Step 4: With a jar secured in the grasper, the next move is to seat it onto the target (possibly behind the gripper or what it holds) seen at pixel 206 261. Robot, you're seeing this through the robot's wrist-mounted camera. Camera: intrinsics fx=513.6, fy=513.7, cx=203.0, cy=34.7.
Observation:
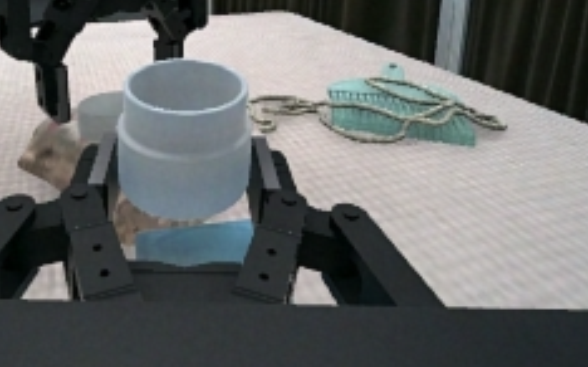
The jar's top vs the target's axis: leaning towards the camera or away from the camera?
Towards

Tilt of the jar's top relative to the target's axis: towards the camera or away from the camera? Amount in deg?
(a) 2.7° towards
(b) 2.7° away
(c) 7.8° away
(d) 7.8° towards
d

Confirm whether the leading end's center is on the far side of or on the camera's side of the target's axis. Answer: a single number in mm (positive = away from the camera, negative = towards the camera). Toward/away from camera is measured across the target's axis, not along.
12.4

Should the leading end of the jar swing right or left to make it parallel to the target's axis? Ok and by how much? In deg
Right, 1.8°

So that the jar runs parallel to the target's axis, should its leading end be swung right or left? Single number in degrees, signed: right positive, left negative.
1.8

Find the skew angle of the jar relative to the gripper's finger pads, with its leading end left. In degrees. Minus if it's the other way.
-1.5

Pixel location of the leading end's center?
[184, 177]

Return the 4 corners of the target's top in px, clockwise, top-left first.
[135, 232], [252, 217], [293, 297], [145, 320]

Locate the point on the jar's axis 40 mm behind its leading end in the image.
[185, 85]

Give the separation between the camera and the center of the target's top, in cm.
21.3 cm

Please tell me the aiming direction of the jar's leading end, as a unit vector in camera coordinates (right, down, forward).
[-0.03, 0.93, 0.36]

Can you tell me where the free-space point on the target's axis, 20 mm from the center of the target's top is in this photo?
[206, 214]

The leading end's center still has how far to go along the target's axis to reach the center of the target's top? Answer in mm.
28.4 mm

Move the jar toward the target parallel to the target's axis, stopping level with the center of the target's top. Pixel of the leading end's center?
[185, 241]

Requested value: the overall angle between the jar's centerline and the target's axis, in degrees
8.0°
